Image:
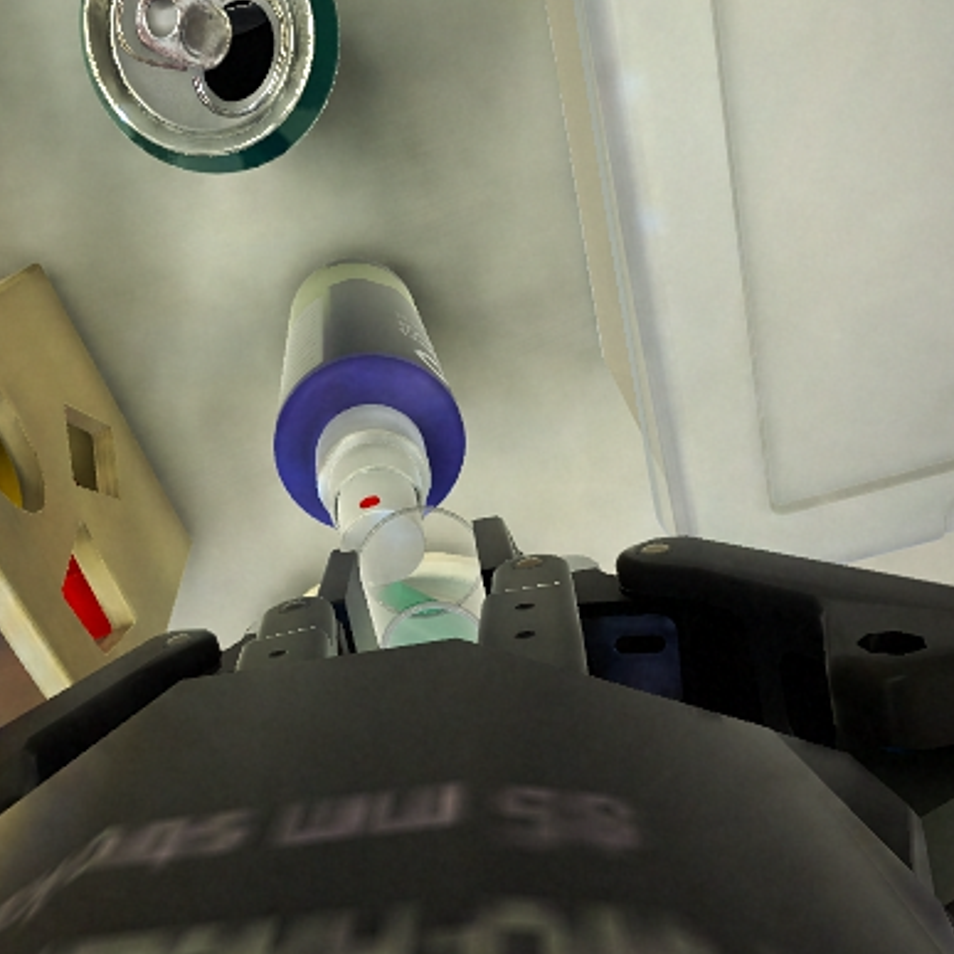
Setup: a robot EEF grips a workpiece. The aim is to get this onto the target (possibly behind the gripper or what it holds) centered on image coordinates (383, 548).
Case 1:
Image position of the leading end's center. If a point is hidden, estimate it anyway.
(421, 562)

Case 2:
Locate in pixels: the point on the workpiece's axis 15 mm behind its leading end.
(427, 600)

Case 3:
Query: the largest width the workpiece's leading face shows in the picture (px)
126

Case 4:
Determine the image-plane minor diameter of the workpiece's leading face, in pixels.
110

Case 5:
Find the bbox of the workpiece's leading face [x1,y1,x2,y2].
[358, 505, 484, 616]

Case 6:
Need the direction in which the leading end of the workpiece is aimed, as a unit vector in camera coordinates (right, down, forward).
[0.01, -0.36, 0.93]

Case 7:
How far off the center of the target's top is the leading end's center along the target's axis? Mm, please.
0.8 mm

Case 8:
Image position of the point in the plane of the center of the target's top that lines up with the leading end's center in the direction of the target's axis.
(421, 560)

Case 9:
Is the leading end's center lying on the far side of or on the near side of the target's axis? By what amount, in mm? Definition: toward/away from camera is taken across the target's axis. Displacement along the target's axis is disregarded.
4.1 mm to the far side

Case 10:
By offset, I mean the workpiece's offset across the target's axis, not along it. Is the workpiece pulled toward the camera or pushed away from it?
pushed

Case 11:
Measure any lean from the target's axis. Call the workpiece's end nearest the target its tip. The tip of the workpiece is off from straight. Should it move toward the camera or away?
toward

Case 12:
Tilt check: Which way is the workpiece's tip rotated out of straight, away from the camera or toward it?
The tip is rotated 2° away from the camera.

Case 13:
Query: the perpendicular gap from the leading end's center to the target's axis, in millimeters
8.4
